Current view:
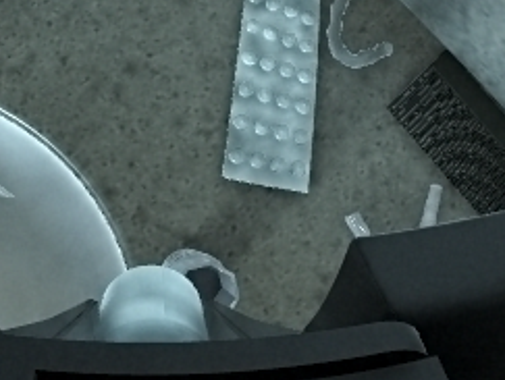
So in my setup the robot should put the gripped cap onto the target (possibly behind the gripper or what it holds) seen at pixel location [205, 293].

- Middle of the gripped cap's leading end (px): (151, 306)
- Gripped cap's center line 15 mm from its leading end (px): (151, 324)
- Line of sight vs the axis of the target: 8 deg

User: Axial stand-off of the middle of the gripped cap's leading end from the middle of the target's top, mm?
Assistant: Hard to tell from nearly end-on: roughly 21 to 44 mm. A side view would settle it.
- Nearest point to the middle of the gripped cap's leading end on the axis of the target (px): (214, 302)
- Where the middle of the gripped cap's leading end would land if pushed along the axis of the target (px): (151, 296)

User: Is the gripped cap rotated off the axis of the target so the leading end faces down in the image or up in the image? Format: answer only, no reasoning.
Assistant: Up

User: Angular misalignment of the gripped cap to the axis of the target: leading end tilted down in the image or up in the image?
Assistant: Up

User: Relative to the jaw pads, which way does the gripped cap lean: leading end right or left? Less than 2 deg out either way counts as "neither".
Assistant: neither

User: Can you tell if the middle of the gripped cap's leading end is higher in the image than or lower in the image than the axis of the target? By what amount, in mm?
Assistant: 0.9 mm lower

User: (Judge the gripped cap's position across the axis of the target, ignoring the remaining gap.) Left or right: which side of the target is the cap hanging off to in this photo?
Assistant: left

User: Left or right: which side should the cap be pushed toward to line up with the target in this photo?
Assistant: right
